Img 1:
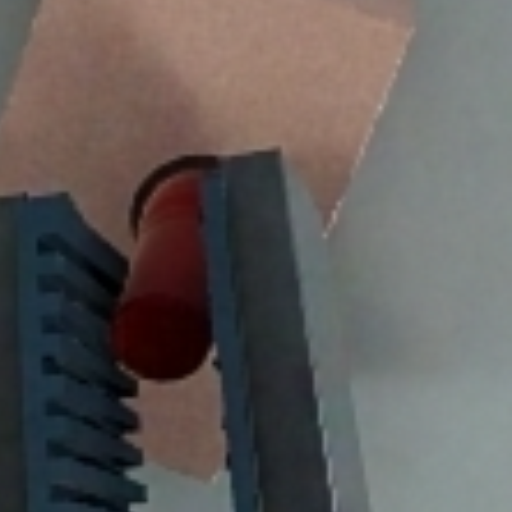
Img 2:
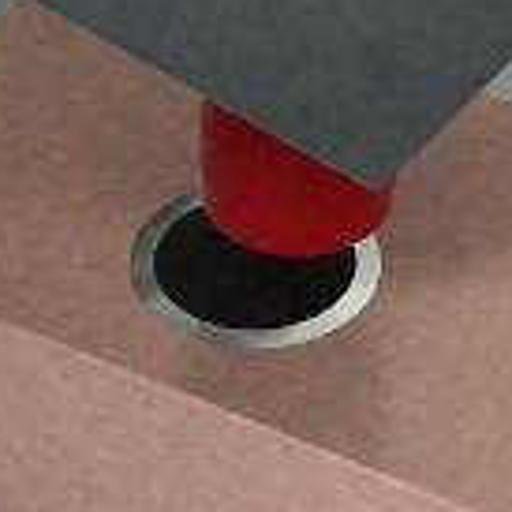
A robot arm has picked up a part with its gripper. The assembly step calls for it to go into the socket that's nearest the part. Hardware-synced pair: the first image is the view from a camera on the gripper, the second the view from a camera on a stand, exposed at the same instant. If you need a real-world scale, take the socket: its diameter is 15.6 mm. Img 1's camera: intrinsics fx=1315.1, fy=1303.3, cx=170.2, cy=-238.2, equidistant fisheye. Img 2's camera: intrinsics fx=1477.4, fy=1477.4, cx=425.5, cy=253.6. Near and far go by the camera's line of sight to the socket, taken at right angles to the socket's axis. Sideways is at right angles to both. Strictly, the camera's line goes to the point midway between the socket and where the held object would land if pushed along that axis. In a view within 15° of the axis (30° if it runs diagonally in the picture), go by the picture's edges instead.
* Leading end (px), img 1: (203, 222)
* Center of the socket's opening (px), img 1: (204, 224)
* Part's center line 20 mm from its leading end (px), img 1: (178, 290)
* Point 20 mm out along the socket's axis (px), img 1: (177, 286)
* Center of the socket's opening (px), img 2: (256, 259)
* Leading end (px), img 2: (299, 191)
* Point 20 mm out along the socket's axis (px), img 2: (253, 40)
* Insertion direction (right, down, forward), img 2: [-0.07, 0.74, 0.66]
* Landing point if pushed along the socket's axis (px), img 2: (298, 272)
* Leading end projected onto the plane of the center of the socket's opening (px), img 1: (213, 200)
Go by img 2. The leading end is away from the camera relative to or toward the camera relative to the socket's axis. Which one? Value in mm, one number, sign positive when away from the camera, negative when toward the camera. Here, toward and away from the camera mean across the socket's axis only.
-1.6
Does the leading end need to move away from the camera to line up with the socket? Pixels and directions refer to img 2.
Yes
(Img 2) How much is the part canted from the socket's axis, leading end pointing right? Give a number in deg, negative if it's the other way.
1
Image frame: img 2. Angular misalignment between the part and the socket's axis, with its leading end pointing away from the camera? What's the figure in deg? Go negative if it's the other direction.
1
